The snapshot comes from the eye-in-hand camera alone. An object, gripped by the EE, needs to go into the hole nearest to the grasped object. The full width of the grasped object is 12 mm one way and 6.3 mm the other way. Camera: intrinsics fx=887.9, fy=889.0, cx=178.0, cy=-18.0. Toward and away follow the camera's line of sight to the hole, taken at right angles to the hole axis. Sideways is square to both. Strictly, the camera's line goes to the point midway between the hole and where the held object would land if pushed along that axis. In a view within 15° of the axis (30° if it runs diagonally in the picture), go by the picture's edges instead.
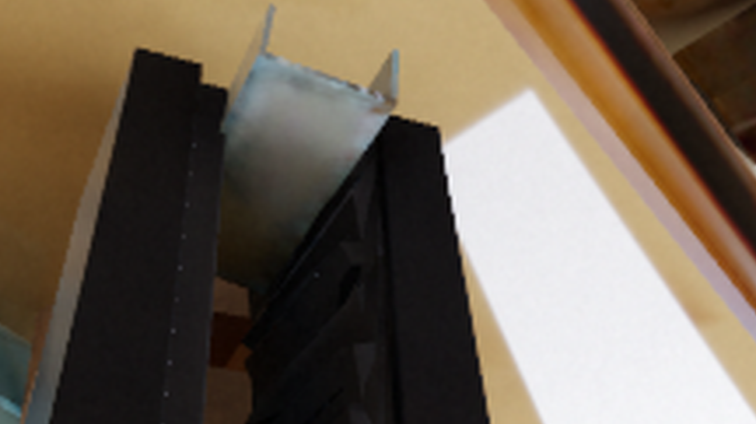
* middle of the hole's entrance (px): [208, 337]
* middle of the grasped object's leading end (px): [215, 250]
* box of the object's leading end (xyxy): [157, 207, 271, 294]
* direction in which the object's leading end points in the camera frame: [-0.26, 0.70, 0.66]
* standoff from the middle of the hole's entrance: 18.7 mm
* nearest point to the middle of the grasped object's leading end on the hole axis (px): [256, 261]
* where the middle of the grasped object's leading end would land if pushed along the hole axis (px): [173, 328]

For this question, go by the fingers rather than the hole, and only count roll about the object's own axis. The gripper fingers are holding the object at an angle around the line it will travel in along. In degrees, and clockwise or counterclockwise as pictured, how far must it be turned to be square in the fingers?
7 degrees, counterclockwise

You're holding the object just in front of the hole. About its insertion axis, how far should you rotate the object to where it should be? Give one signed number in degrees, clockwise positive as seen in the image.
-10°

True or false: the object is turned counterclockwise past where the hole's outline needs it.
False

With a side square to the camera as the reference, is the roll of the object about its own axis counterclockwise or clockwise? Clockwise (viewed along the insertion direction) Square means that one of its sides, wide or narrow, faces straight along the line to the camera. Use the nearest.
counterclockwise
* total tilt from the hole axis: 1 degree
